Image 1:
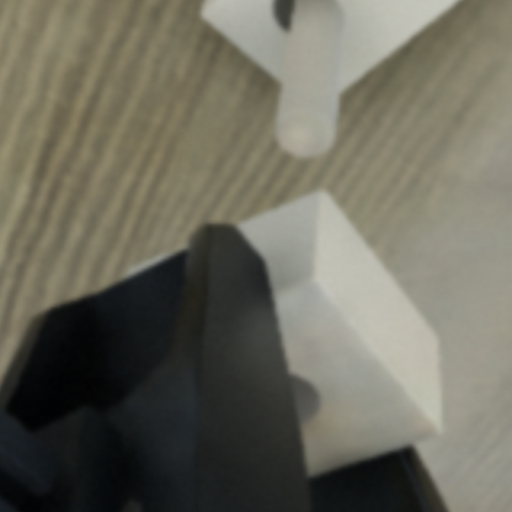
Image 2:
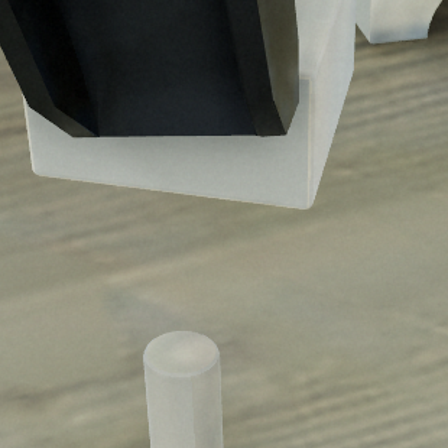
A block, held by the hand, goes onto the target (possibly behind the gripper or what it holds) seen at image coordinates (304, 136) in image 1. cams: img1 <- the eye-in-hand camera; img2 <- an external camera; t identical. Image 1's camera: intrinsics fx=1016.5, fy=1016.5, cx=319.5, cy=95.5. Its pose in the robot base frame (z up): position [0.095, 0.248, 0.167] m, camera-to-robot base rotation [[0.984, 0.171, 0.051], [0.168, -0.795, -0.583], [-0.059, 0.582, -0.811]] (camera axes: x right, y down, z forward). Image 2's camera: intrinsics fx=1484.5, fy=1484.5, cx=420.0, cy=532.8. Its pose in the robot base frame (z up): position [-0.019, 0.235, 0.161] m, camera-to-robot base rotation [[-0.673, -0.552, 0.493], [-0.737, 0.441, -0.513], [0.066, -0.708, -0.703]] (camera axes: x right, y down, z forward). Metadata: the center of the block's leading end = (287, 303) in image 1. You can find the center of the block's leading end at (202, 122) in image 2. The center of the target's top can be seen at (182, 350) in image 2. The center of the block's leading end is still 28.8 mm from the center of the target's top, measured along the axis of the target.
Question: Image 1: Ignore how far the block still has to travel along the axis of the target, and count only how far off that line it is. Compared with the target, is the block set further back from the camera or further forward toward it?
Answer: Further back
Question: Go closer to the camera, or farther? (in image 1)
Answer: Closer.
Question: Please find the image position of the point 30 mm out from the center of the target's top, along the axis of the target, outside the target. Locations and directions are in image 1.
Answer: (287, 284)
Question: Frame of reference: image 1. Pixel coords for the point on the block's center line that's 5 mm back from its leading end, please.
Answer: (283, 333)
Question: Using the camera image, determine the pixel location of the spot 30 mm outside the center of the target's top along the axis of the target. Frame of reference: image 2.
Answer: (168, 128)
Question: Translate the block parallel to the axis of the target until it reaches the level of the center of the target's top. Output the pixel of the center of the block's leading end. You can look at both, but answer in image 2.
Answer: (211, 333)
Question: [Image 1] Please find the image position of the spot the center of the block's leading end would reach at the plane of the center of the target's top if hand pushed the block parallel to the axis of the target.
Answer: (303, 161)
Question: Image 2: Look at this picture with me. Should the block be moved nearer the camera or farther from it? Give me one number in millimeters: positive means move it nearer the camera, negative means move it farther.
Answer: +3.2 mm
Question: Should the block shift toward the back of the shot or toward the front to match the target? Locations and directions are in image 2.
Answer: Toward the front
